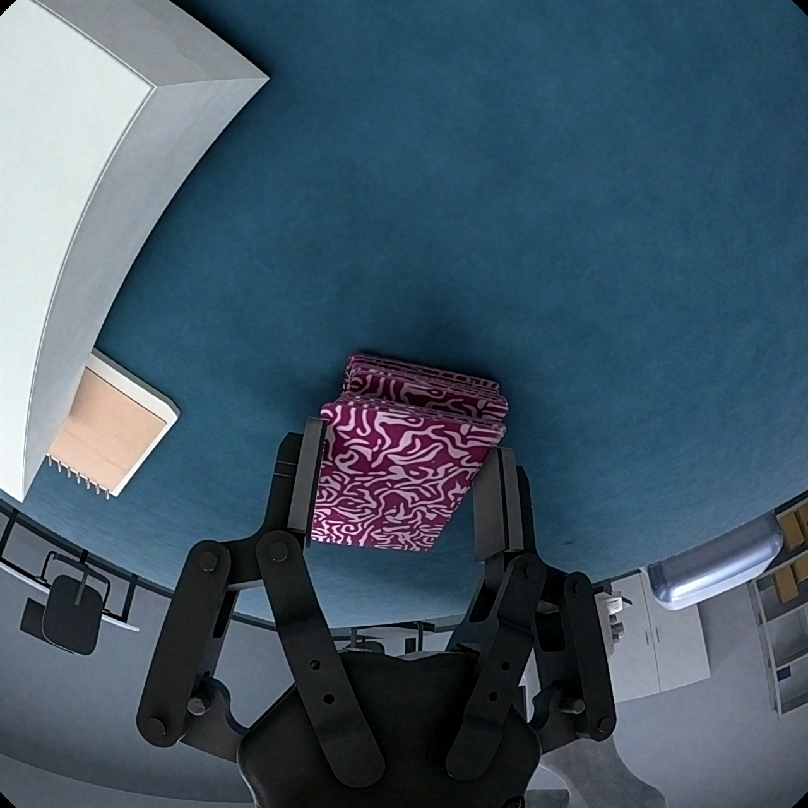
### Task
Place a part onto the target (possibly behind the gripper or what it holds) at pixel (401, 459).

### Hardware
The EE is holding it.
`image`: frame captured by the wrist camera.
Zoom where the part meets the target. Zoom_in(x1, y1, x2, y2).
zoom_in(230, 280, 570, 620)
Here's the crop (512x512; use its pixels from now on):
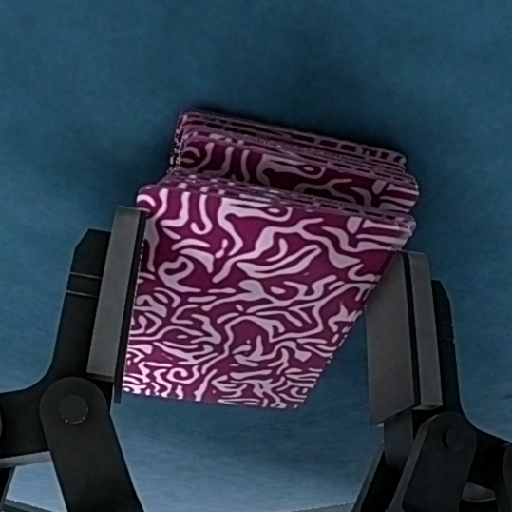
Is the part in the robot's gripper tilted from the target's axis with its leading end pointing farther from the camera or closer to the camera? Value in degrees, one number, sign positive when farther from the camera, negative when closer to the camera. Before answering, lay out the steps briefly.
Leading end at (247, 313)
10 mm back along its center line: (247, 345)
If it were straight, that would be at (246, 347)
The difference has a component of 2.0 px closer to the camera
At about 1.76 px/mm, that's 2.0 / 1.76 = 1.1 mm
Its tail end leans asin(1.1 / 10) = 6° that way, so its leading end points farther from the camera
So: 6
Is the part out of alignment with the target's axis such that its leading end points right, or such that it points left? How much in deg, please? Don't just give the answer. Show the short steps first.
Leading end at (247, 313)
10 mm back along its center line: (247, 345)
If it were straight, that would be at (246, 347)
The difference has a component of 1.5 px right
At about 3.98 px/mm, that's 1.5 / 3.98 = 0.4 mm
Its tail end leans asin(0.4 / 10) = 2° that way, so its leading end points left
So: Left, 2 degrees
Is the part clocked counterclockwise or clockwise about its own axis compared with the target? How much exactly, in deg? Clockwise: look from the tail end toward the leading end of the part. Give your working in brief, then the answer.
Across its leading end, its midline runs from (137, 295) to (349, 326)
Matched to the target, that would run from (137, 294) to (349, 327)
So it's rolled about 1° counterclockwise
So: Counterclockwise, 1 degree
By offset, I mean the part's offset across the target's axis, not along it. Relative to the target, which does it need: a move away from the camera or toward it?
away
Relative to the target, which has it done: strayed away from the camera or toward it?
toward
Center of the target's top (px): (258, 269)
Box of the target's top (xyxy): [138, 135, 425, 350]
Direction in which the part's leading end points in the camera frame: [-0.02, -0.66, 0.75]
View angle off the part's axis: 54 degrees
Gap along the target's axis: 14.7 mm
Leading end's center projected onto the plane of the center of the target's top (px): (249, 267)
